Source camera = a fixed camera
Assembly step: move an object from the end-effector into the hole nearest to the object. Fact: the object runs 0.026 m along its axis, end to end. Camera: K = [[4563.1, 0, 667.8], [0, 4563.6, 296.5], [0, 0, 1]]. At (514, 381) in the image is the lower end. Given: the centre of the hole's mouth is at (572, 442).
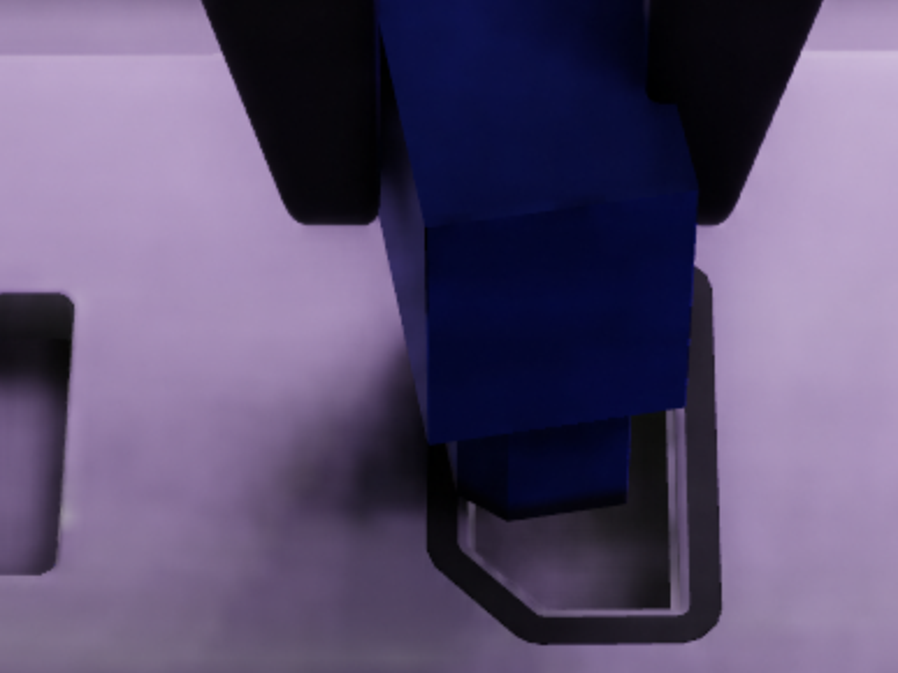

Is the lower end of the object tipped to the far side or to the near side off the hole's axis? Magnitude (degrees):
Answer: 3 degrees to the near side
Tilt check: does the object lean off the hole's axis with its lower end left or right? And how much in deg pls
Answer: 1 degree left
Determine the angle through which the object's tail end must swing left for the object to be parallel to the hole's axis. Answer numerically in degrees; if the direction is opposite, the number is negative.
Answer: 1
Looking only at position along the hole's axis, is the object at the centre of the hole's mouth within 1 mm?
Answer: Yes
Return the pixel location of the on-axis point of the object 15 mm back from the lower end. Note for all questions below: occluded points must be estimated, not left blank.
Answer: (516, 187)
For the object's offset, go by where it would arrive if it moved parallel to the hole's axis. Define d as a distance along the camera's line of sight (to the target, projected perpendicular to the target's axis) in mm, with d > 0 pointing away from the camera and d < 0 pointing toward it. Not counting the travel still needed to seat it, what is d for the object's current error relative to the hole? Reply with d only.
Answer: 3.2
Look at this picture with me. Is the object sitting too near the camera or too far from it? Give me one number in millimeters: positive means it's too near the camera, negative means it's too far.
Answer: -3.2 mm
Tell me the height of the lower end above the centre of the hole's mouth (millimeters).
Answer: 0.7
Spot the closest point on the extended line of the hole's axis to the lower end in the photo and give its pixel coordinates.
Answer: (572, 434)
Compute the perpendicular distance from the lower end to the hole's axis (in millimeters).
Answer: 4.3
